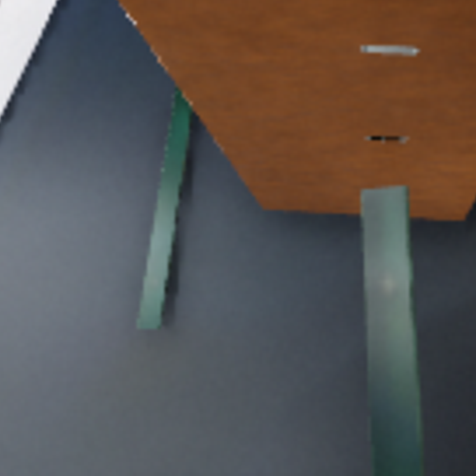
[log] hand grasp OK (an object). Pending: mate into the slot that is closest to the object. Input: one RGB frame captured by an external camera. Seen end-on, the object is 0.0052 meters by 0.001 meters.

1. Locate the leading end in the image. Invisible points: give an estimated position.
[384, 188]
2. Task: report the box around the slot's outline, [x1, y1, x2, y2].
[364, 45, 415, 54]
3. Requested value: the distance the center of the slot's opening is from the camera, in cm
8.1 cm
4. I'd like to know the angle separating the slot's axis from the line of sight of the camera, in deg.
65.1
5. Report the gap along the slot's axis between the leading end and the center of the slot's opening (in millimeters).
16.1
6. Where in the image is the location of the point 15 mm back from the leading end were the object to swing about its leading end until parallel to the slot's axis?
[377, 344]
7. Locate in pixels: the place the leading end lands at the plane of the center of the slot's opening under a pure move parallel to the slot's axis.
[390, 49]
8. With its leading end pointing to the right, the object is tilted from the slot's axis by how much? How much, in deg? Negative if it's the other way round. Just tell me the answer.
-5.5
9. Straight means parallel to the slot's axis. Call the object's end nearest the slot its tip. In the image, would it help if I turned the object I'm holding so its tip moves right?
Yes
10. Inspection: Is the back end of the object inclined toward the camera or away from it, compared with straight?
The back end is inclined 7.0° away from the camera.
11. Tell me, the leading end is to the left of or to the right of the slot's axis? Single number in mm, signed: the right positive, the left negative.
0.1
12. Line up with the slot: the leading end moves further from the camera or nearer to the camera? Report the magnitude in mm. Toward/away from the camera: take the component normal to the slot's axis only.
0.1 mm further
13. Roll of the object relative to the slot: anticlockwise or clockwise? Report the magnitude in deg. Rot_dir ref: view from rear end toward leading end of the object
Unclear from this view: somewhere between 5.0 deg anticlockwise and 38.0 deg anticlockwise. A closer look or another angle would help.
